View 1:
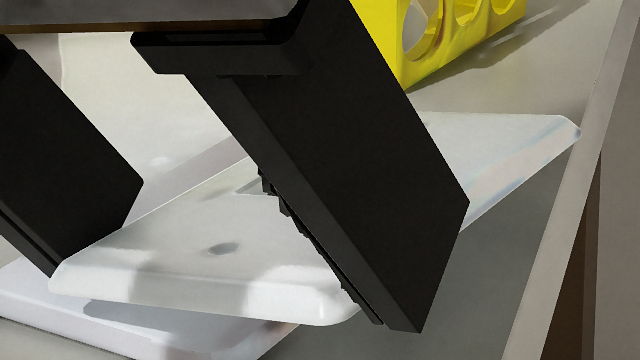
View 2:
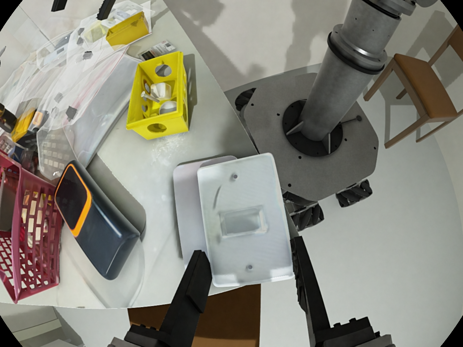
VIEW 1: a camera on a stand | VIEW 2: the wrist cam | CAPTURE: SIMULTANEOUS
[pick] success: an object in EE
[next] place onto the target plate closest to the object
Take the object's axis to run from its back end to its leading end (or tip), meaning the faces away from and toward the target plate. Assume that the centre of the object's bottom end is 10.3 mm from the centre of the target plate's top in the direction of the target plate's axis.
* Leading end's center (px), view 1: (334, 209)
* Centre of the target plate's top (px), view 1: (246, 212)
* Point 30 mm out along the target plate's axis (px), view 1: (237, 92)
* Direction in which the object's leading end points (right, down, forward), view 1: [0.16, 0.94, 0.31]
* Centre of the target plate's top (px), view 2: (210, 218)
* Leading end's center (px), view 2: (243, 221)
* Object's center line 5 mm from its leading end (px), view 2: (242, 221)
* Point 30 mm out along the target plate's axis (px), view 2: (203, 217)
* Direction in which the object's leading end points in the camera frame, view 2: [0.24, 0.24, 0.94]
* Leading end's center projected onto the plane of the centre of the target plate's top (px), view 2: (244, 221)
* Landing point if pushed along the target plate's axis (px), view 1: (336, 251)
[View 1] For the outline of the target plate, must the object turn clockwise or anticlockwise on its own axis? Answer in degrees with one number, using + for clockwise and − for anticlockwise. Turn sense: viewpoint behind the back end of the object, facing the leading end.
0
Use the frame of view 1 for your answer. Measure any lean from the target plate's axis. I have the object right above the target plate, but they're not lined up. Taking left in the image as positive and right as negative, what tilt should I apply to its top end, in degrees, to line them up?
-6°
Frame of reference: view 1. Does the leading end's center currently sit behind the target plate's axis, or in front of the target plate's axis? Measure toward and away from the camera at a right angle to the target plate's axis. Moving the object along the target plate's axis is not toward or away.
In front
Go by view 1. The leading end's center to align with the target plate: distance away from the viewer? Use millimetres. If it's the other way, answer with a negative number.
+23.4
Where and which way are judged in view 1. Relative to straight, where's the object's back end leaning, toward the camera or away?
It's leaning away from the camera.
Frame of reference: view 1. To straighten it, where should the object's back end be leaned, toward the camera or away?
It should be leaned toward the camera.
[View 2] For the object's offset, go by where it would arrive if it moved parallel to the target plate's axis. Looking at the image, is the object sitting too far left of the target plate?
No
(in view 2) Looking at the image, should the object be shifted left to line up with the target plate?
Yes
